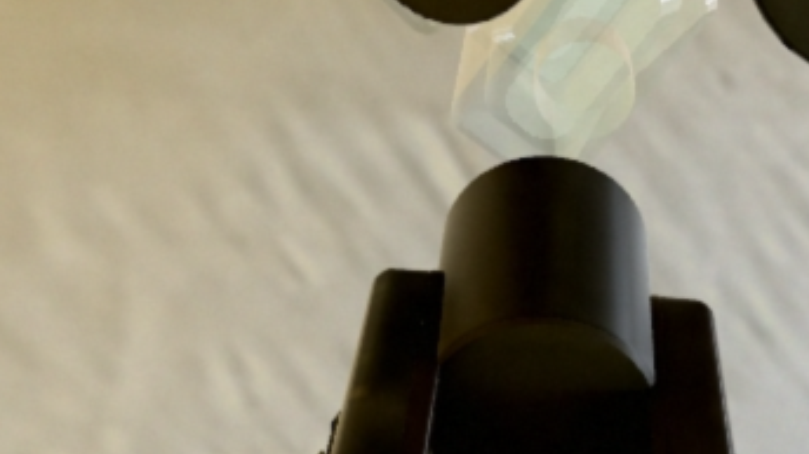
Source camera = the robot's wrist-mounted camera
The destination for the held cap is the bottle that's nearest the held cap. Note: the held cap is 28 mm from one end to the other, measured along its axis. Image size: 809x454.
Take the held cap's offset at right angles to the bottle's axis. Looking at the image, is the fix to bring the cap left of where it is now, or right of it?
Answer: The fix is to bring it right.

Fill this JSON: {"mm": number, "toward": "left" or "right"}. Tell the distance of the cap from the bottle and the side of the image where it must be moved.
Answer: {"mm": 4.8, "toward": "right"}

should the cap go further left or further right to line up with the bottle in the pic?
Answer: further right

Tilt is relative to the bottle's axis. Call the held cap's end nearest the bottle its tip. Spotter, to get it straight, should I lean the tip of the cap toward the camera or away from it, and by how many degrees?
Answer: Away from the camera, 7°

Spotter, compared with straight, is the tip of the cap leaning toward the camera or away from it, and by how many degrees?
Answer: Toward the camera, 7°

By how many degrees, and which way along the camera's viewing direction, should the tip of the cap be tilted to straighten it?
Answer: 7° away from the camera
